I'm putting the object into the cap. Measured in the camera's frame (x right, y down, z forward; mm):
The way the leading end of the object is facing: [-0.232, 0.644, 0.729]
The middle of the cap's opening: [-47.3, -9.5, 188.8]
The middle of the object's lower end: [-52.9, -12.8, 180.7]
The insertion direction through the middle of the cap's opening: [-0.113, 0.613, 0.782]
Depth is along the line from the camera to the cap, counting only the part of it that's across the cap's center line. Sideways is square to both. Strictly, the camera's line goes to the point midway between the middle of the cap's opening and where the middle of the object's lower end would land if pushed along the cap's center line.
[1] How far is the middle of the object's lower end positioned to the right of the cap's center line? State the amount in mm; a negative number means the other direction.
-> -6.9
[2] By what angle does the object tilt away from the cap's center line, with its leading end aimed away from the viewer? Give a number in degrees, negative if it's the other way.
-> -1
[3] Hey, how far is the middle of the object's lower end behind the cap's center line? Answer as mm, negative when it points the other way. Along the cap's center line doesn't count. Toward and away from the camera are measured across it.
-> -0.6
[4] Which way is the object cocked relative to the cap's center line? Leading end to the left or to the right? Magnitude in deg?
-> 8 degrees left
